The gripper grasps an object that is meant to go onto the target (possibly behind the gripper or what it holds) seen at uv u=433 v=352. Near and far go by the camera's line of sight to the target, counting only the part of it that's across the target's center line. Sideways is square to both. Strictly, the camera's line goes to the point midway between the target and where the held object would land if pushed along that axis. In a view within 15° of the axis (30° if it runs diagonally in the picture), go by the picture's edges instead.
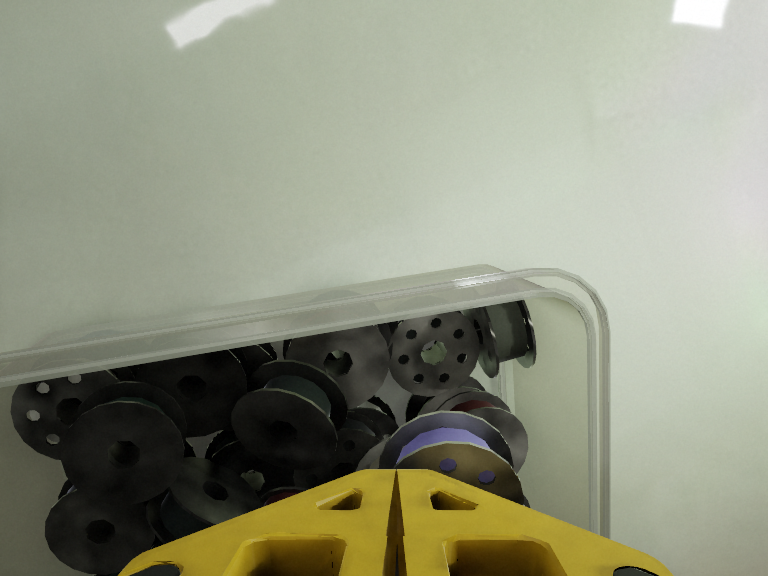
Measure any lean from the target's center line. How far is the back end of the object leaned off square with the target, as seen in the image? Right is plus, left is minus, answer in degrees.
-11°
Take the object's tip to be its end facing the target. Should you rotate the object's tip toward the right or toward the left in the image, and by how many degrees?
Toward the left, 11°
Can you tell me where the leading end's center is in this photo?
[445, 469]
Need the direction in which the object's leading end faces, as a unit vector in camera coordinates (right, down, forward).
[-0.01, -0.35, 0.94]
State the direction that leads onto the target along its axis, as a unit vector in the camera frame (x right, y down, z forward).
[-0.19, -0.29, 0.94]
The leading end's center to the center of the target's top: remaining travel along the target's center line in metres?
0.0436 m
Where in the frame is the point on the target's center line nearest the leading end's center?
[505, 456]
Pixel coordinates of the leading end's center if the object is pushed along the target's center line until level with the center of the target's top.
[389, 360]
